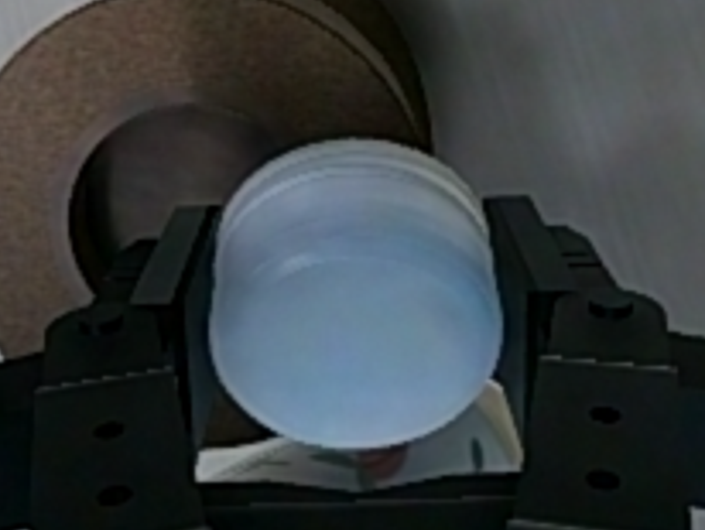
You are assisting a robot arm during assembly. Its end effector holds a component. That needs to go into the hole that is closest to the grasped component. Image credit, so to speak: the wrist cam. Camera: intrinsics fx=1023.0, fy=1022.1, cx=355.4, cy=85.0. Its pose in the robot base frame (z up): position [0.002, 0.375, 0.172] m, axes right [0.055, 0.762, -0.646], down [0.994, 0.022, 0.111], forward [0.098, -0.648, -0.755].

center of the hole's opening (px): (192, 226)
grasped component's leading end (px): (353, 254)
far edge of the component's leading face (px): (317, 353)
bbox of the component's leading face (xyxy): [216, 137, 489, 356]
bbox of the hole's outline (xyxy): [68, 104, 316, 343]
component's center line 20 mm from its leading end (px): (356, 347)
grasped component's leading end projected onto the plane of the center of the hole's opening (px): (352, 208)
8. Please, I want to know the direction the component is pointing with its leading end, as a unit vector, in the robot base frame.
[-0.39, -0.60, -0.70]
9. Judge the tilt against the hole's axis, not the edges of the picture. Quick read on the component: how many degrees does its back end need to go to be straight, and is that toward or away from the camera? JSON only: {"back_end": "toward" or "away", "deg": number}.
{"back_end": "toward", "deg": 19}
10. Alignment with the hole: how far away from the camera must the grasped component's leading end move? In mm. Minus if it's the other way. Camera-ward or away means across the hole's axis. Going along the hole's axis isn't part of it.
+10.1
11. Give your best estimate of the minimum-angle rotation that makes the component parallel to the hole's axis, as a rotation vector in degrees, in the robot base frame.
[0, -15, 13]
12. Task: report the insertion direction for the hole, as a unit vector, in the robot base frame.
[-0.06, -0.65, -0.76]
